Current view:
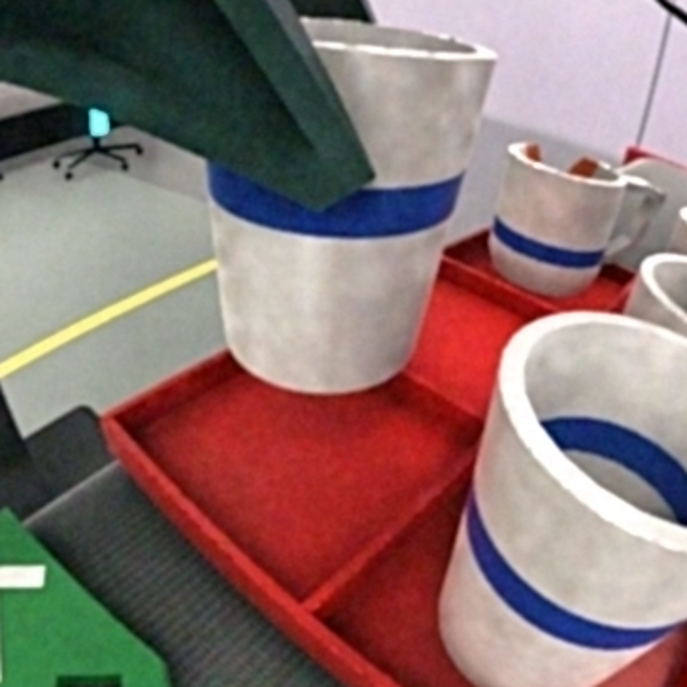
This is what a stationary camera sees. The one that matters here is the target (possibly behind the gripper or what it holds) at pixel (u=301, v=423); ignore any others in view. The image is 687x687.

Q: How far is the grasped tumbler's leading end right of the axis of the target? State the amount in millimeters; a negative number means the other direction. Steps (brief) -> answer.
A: Leading end at (321, 328), target at (301, 423)
Gap along the axis ≈ 30.2 mm
Pushed straight in, it lands at (316, 422)
Its miss has a component of 14.9 px right
Scale that way ≈ 3.74 px/mm
Offset = 14.9 / 3.74 = 4.0 mm
Final answer: +4.0
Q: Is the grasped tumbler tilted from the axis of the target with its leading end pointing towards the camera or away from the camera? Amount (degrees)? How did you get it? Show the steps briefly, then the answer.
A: If it were straight, the grasped tumbler would be seen about 56° from end-on
It's seen about 53° from end-on
Its rear end leans 56 - 53 = 3° towards the camera, so its leading end points away from the camera
Final answer: away, 3 deg
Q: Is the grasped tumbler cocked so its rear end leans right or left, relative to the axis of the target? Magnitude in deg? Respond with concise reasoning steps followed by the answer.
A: Leading end at (321, 328)
50 mm back along its center line: (339, 114)
If it were straight, that would be at (336, 110)
The difference has a component of 3.9 px right
At about 5.36 px/mm, that's 3.9 / 5.36 = 0.7 mm
Its rear end leans asin(0.7 / 50) = 1° that way, so its leading end points left
Final answer: right, 1 deg
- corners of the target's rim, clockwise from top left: (111, 416), (305, 315), (493, 425), (300, 605)
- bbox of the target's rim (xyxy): [111, 315, 493, 605]
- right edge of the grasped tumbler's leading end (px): (414, 333)
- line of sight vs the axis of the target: 46 deg
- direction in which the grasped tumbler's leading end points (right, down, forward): [-0.13, 0.74, 0.66]
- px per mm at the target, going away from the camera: 2.6
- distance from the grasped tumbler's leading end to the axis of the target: 4.0 mm
